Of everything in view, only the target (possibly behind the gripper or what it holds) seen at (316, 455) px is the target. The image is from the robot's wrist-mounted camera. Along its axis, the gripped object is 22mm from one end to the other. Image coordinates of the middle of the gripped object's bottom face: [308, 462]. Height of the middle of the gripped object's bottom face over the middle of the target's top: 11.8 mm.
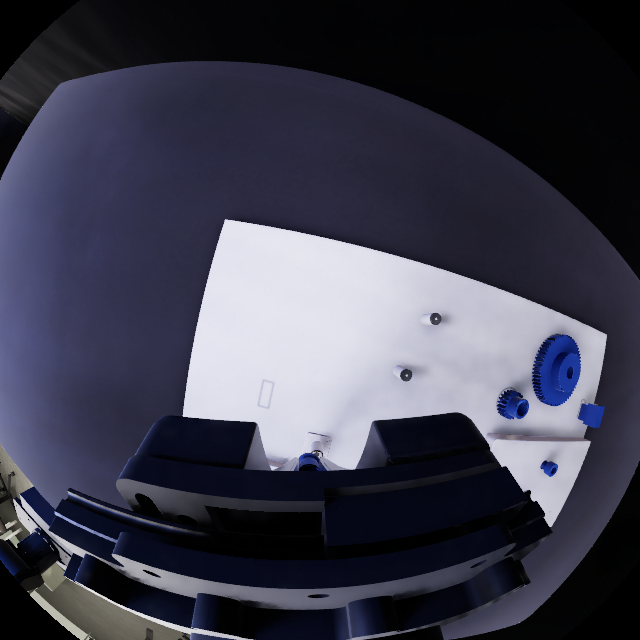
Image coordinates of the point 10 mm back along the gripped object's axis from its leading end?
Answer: [309, 470]
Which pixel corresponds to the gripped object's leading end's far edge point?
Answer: [308, 472]
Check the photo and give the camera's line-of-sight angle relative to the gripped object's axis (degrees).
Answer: 27 degrees
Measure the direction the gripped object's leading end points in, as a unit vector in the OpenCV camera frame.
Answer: [-0.05, 0.04, 1.00]
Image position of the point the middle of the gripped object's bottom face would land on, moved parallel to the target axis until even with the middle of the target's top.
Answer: [309, 453]
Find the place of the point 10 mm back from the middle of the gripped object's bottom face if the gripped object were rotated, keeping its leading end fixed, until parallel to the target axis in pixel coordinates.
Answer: [308, 470]
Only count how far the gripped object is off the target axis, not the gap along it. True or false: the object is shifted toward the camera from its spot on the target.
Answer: True
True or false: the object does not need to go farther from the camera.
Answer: False
